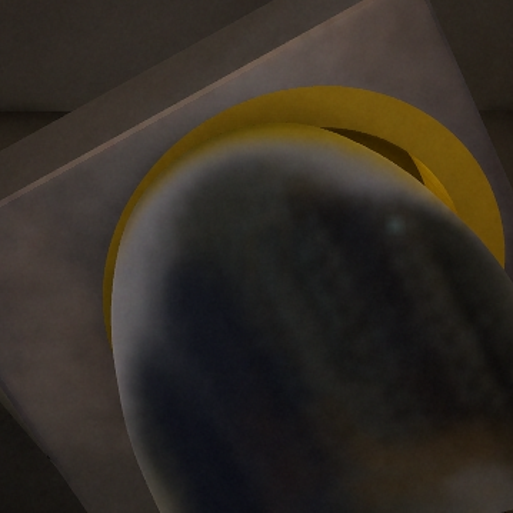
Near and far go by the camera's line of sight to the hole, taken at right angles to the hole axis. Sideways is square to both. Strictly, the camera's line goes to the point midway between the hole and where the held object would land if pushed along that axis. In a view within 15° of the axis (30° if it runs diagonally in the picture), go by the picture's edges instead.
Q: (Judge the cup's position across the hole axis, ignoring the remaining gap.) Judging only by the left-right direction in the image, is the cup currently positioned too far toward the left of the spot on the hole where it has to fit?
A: Yes

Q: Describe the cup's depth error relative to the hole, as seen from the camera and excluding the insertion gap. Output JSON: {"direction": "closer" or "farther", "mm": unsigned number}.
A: {"direction": "closer", "mm": 11}

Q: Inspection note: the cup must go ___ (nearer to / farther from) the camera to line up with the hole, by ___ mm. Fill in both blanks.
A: Farther from, 11 mm
